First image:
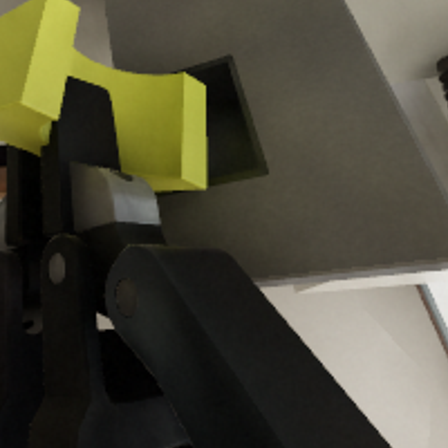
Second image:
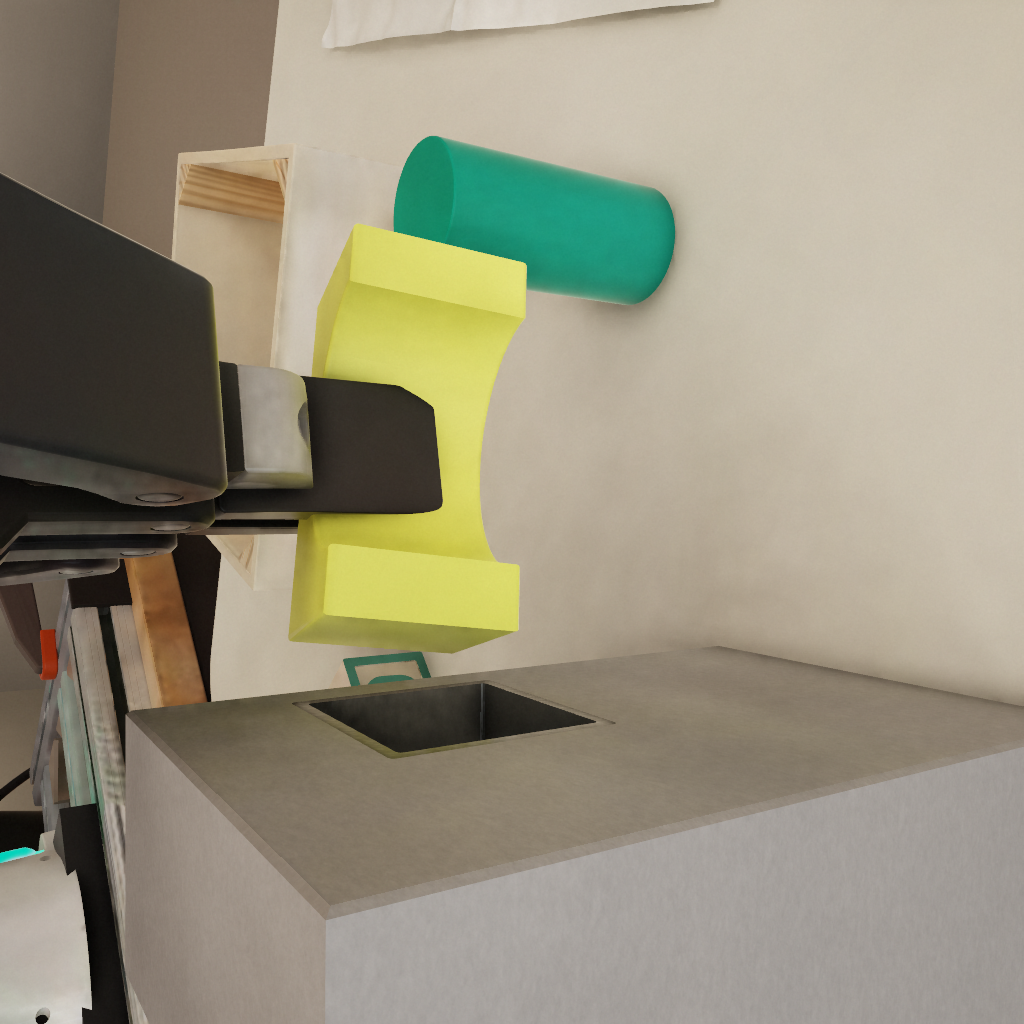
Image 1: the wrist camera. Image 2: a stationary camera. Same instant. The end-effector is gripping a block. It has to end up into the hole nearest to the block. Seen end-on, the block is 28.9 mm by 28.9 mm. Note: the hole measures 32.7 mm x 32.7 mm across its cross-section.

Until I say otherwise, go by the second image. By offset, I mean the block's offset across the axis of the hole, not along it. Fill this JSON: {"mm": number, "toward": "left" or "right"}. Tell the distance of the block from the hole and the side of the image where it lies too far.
{"mm": 7.9, "toward": "left"}

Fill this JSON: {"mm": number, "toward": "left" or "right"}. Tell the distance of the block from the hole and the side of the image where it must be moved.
{"mm": 7.9, "toward": "right"}

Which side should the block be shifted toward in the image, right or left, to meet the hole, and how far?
Right, 7.9 mm

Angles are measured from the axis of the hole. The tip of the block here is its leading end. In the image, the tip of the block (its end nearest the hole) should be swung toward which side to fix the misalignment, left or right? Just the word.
right

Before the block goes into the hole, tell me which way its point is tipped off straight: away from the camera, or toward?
Toward

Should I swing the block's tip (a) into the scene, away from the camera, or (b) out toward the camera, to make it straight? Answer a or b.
a

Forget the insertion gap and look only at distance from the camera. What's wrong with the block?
Too far from the camera.

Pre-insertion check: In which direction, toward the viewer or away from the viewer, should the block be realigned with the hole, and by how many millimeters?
Toward the viewer, 1.9 mm

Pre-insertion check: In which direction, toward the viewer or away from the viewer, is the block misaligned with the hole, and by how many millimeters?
Away from the viewer, 1.9 mm
